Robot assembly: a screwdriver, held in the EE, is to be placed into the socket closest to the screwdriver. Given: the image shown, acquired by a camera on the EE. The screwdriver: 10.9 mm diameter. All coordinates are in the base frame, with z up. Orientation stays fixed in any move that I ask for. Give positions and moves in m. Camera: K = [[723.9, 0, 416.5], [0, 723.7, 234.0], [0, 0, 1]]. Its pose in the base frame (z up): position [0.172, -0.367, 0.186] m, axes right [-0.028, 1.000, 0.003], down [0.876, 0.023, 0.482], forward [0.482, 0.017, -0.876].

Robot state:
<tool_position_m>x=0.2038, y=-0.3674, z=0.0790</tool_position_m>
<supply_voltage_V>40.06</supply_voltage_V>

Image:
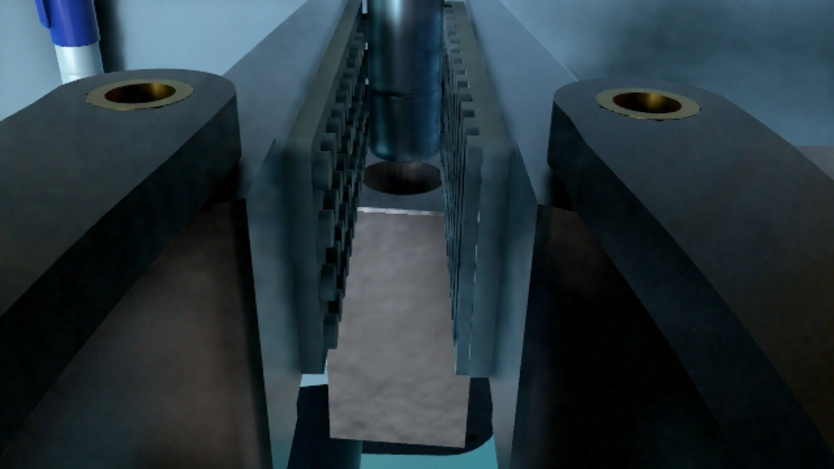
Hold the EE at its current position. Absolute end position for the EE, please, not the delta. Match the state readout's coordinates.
x=0.2038, y=-0.3674, z=0.0790
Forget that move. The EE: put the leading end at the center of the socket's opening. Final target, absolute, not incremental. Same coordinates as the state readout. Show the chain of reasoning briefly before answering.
Now at x=0.2038, y=-0.3674, z=0.0790
Move by x=0.0060, y=-0.0002, z=-0.0032
x: 0.2038 + 0.0060 = 0.2098
y: -0.3674 - 0.0002 = -0.3676
z: 0.0790 - 0.0032 = 0.0758
Answer: x=0.2098, y=-0.3676, z=0.0758
